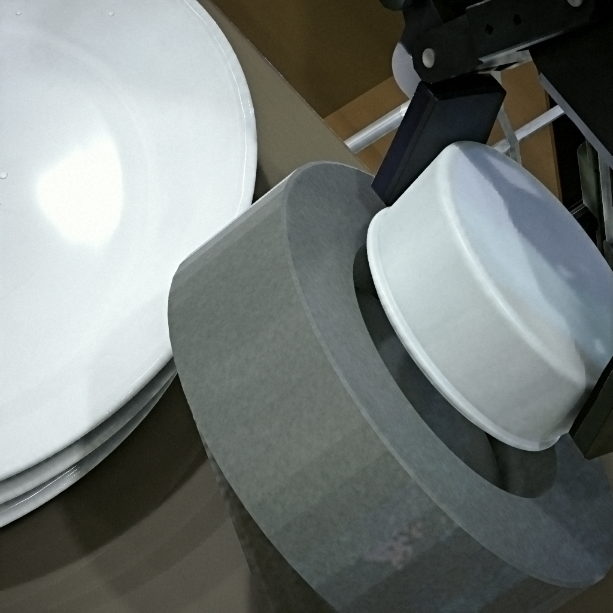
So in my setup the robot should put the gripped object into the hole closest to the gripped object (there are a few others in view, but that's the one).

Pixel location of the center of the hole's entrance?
(457, 366)
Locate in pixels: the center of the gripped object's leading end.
(458, 333)
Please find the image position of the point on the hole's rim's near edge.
(409, 402)
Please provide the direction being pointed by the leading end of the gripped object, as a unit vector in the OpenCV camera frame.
[-0.72, 0.55, 0.43]
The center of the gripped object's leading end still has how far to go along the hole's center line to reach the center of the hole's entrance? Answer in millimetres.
5 mm
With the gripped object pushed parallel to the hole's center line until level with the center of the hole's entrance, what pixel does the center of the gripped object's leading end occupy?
(443, 344)
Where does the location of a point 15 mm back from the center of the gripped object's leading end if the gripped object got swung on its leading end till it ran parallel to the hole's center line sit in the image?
(507, 297)
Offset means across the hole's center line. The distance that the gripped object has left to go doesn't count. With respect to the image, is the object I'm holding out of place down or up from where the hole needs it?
up
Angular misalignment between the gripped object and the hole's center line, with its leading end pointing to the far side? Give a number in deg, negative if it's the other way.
+2
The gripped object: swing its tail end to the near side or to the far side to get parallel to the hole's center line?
Far side
